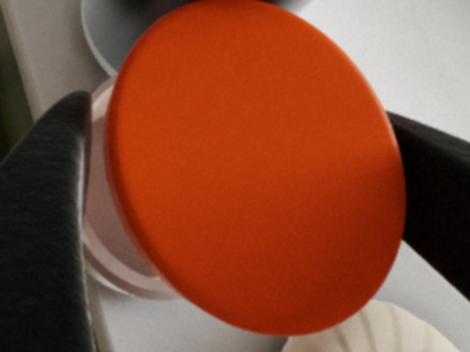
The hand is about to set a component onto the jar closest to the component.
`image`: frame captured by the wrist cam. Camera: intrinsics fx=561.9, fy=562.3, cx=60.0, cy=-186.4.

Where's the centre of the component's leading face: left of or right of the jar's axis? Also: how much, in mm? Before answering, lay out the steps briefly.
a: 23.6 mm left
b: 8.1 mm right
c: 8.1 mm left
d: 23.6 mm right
Leading end at [231, 150], jar at [162, 167]
Gap along the axis ≈ 35.9 mm
Pushed straight on, it lands at [193, 172]
Its miss has a component of 30.3 px right
Scale that way ≈ 3.76 px/mm
Offset = 30.3 / 3.76 = 8.1 mm
Answer: b

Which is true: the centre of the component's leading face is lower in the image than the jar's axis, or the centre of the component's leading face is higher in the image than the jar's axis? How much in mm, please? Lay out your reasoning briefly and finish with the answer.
Leading end at [231, 150], jar at [162, 167]
Gap along the axis ≈ 35.9 mm
Pushed straight on, it lands at [193, 172]
Its miss has a component of 5.2 px down in the image
Scale that way ≈ 4.49 px/mm
Offset = 5.2 / 4.49 = 1.2 mm
Answer: lower, 1.2 mm

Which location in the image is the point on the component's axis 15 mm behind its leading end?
[250, 141]

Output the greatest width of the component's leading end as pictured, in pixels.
315 px

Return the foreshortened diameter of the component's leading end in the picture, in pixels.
250 px

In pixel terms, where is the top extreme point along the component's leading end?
[211, 18]

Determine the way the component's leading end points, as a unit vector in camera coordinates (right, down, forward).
[0.00, 0.59, 0.81]

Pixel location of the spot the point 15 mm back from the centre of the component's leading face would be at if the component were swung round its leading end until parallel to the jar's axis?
[253, 137]
